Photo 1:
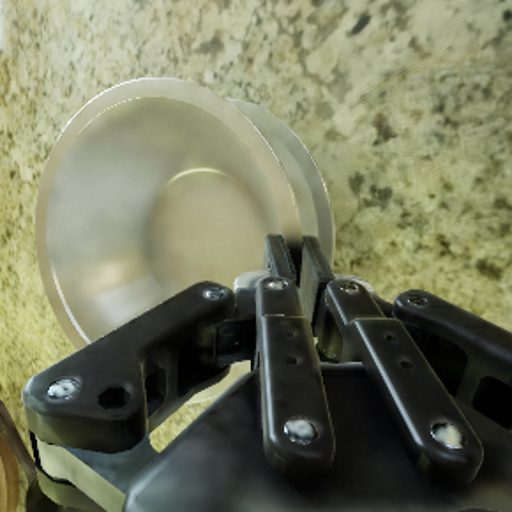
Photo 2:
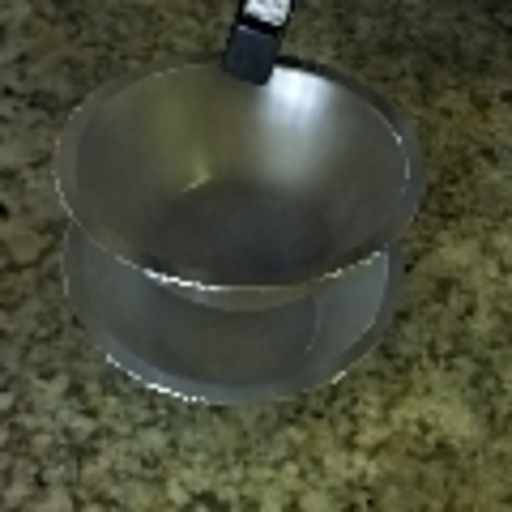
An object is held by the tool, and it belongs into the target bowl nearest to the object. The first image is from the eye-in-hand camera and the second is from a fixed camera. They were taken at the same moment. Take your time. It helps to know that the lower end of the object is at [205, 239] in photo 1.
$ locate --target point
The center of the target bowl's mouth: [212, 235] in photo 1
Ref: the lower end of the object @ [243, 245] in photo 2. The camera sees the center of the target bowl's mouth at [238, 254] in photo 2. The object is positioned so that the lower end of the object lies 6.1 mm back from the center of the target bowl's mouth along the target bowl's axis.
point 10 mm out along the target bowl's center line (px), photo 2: [239, 240]
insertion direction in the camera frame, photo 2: [-0.18, 0.59, 0.79]
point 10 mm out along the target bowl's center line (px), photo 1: [200, 237]

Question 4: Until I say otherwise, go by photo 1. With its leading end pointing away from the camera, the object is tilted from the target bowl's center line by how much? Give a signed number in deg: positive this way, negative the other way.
9

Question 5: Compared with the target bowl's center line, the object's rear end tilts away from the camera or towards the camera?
towards
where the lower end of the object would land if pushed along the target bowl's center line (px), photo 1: [213, 238]
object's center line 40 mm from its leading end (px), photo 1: [159, 246]
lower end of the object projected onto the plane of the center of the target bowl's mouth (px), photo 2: [242, 254]
